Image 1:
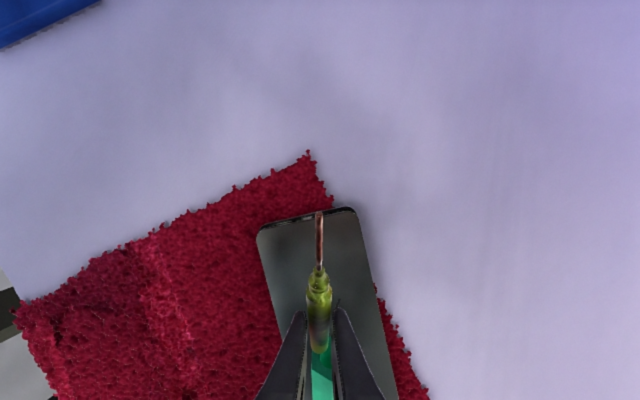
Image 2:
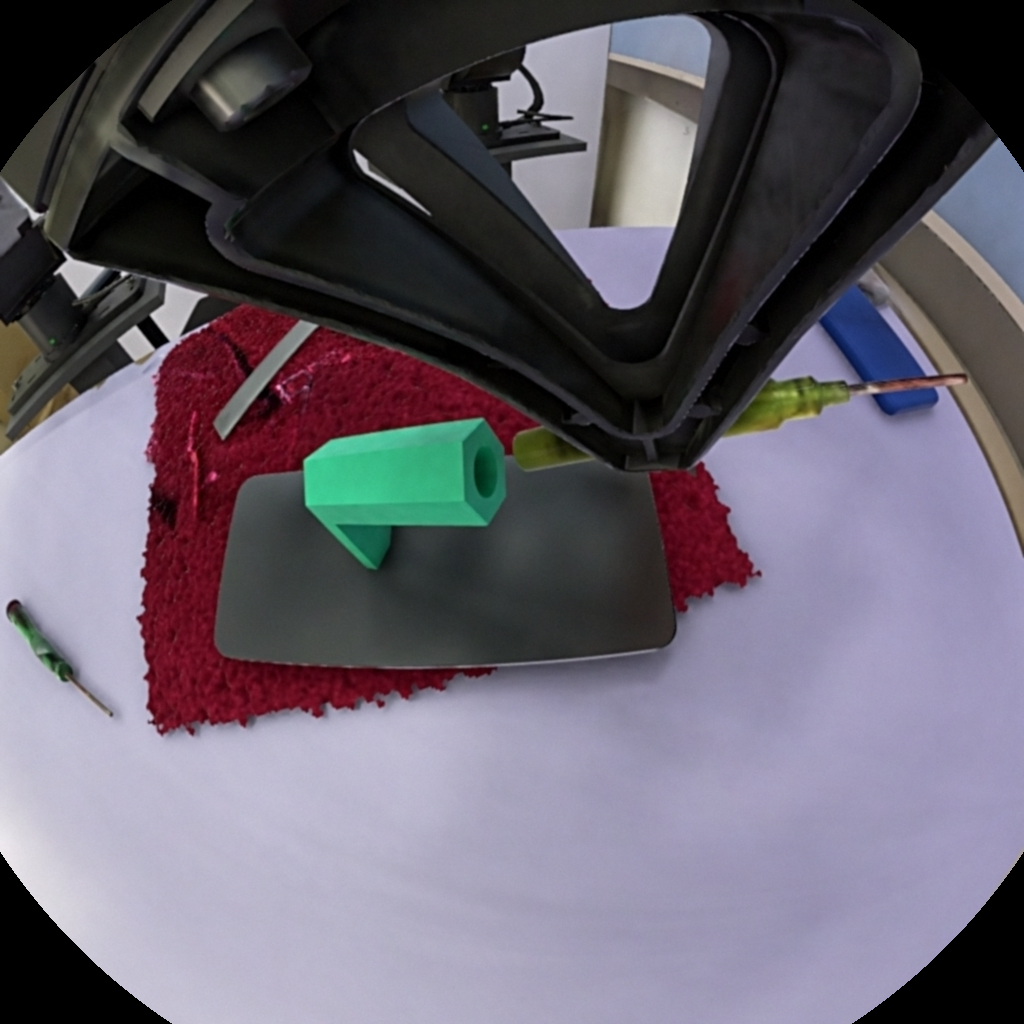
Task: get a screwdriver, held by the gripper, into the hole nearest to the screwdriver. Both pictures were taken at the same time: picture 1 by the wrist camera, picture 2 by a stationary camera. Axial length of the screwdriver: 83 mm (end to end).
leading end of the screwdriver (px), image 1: [319, 344]
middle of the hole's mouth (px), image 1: [331, 357]
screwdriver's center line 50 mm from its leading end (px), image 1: [318, 286]
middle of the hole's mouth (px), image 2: [486, 471]
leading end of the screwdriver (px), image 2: [523, 451]
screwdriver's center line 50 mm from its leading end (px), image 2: [789, 400]
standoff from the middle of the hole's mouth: 6 mm
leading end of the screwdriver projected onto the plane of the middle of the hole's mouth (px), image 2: [495, 453]
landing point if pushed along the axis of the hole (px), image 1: [319, 352]
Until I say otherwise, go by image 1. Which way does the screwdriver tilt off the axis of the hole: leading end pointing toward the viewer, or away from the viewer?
away
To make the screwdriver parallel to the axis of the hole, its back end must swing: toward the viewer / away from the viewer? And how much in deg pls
away, 13.9°
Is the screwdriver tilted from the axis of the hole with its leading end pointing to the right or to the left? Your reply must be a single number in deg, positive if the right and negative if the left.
-0.7
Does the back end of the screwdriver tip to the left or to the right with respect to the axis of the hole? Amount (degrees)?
right, 0.7°
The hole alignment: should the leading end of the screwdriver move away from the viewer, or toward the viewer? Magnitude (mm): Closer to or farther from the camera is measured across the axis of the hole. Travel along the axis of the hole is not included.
toward, 2 mm
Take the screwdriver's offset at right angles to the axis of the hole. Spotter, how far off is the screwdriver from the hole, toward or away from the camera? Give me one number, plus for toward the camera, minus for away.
-2 mm
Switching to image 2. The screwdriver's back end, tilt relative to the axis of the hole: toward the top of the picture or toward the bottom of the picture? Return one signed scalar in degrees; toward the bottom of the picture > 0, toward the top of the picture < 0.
-7.2
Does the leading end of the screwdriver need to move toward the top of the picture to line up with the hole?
no
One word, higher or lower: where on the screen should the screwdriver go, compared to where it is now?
lower
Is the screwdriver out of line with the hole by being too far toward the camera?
No
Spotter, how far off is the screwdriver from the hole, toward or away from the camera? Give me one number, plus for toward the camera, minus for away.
-5 mm
